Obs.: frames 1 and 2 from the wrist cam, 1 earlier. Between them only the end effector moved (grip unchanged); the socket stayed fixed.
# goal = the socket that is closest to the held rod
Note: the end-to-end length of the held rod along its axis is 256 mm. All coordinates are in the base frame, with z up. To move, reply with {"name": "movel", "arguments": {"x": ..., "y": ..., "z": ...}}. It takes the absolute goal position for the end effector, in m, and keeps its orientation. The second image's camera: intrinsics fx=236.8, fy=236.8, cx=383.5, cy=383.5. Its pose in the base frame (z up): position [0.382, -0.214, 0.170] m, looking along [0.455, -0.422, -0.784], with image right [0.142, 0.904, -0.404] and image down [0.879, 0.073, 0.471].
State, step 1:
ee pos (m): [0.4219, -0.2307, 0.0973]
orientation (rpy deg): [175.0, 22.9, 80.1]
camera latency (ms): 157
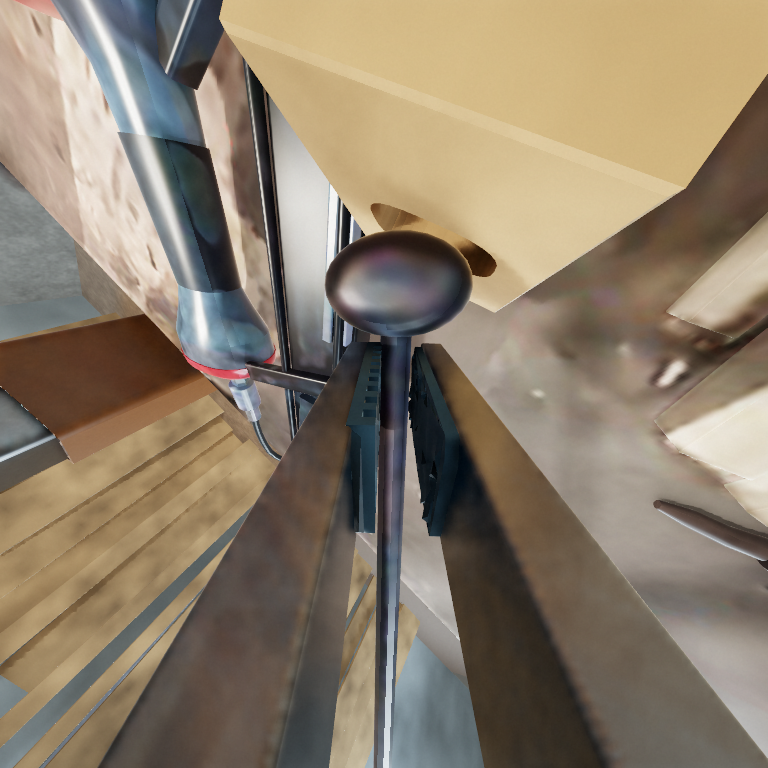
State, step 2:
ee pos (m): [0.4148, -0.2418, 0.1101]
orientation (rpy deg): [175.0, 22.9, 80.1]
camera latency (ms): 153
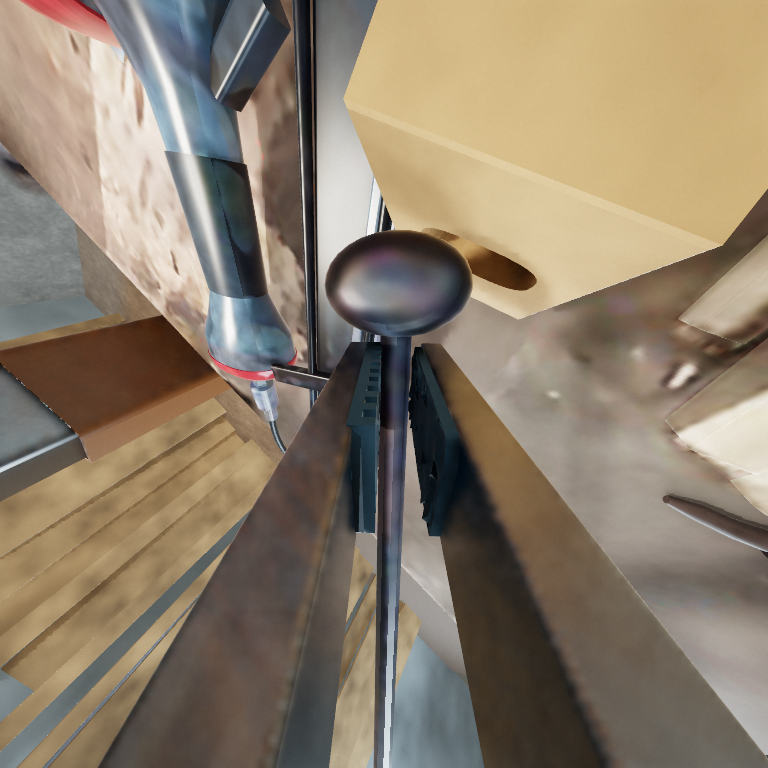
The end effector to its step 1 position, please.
{"name": "movel", "arguments": {"x": 0.4219, "y": -0.2307, "z": 0.0973}}
